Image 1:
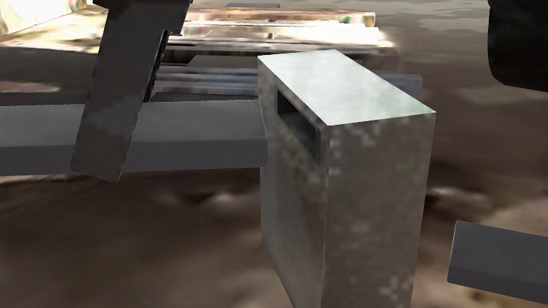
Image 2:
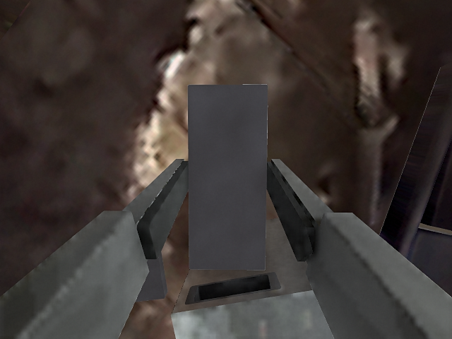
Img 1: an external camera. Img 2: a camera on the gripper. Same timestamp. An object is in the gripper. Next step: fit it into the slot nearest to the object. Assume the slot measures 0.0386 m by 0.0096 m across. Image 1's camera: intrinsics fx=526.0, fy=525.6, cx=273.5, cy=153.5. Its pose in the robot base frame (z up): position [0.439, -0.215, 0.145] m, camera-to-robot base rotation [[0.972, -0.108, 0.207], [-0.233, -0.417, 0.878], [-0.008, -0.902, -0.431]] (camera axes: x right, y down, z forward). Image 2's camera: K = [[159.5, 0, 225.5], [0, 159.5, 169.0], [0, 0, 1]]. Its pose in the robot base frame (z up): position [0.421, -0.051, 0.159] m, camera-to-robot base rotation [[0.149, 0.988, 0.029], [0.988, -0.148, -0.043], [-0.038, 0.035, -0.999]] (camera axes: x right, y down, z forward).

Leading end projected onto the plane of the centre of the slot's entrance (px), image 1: [295, 126]
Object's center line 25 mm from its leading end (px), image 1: [186, 132]
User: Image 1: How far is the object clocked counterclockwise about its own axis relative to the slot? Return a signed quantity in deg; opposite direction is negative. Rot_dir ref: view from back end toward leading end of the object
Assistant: 1.4
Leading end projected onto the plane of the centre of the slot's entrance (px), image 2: [231, 284]
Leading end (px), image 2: [227, 264]
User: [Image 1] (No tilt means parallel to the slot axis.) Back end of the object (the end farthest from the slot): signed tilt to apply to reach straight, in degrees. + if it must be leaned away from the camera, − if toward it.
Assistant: -10.7°
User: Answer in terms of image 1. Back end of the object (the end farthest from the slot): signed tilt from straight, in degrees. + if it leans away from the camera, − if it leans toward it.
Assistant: 10.7°
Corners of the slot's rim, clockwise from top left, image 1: [277, 88], [315, 128], [314, 158], [277, 113]
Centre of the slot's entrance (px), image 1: [294, 120]
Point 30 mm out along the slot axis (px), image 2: [220, 230]
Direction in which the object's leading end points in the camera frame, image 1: [1.00, -0.03, 0.08]
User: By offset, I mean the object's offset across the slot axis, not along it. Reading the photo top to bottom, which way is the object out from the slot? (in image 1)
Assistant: Toward the bottom
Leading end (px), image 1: [263, 130]
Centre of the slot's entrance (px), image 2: [232, 287]
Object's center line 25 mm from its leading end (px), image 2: [227, 217]
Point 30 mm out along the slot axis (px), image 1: [204, 131]
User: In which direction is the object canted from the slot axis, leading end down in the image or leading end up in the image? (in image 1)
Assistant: Down
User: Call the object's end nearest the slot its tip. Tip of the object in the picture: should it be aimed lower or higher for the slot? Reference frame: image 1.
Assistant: higher
